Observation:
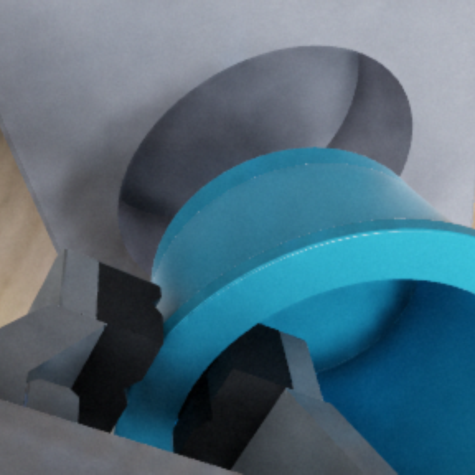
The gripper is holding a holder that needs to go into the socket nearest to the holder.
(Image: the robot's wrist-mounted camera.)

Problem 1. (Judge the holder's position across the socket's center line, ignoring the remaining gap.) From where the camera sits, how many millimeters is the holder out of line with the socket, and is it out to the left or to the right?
5.7 mm, to the left
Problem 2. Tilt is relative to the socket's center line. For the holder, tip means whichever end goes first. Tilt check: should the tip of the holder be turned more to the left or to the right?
left
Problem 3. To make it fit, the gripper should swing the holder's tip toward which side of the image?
Left
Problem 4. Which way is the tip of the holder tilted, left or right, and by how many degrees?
Right, 5.0 degrees
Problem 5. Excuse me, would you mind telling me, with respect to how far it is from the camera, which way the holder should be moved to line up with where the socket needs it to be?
Nearer the camera
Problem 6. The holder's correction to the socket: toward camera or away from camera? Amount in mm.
Toward camera, 0.9 mm.
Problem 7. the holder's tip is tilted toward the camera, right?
no
